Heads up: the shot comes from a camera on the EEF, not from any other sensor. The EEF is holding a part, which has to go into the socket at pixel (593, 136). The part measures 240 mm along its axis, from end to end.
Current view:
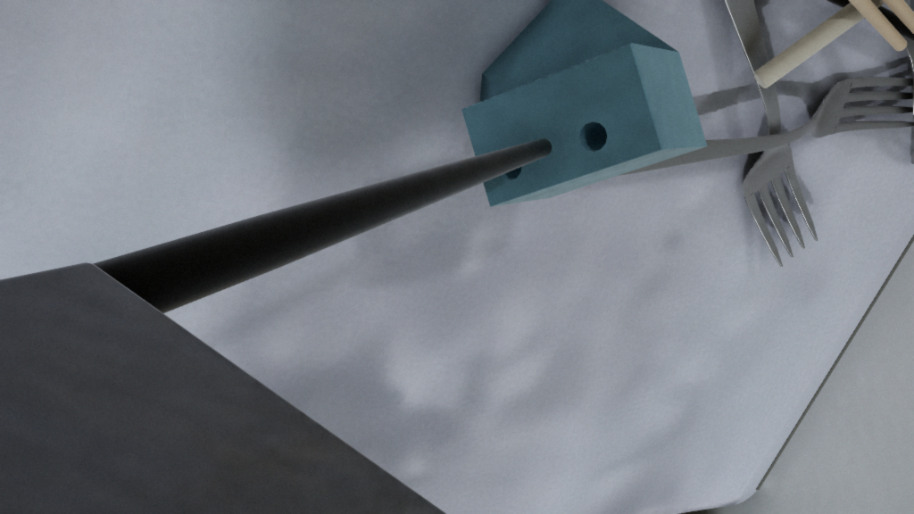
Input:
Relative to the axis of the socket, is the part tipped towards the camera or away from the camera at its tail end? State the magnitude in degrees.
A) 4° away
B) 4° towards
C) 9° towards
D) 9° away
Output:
C
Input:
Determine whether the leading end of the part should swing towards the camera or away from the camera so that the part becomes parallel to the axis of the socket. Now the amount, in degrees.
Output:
towards, 9°
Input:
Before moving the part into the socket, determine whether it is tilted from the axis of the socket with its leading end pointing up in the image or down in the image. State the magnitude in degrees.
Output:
up, 4°
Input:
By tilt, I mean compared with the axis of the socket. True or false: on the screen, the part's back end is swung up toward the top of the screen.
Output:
False
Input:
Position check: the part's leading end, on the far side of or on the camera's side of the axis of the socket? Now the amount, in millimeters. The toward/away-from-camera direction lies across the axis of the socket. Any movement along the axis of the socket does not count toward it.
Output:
far side, 9 mm
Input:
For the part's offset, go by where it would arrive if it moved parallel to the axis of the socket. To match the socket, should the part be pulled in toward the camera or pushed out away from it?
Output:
Pulled in
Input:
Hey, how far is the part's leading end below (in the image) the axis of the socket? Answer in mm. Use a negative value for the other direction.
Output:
2
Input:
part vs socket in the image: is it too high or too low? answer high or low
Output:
low
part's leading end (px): (543, 147)
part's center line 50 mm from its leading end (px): (481, 168)
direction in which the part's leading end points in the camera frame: [0.32, -0.18, 0.93]
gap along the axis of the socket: 11 mm
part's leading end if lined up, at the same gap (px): (576, 137)
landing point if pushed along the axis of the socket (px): (561, 146)
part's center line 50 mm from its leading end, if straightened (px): (445, 152)
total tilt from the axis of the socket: 10°
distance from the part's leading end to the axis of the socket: 9 mm
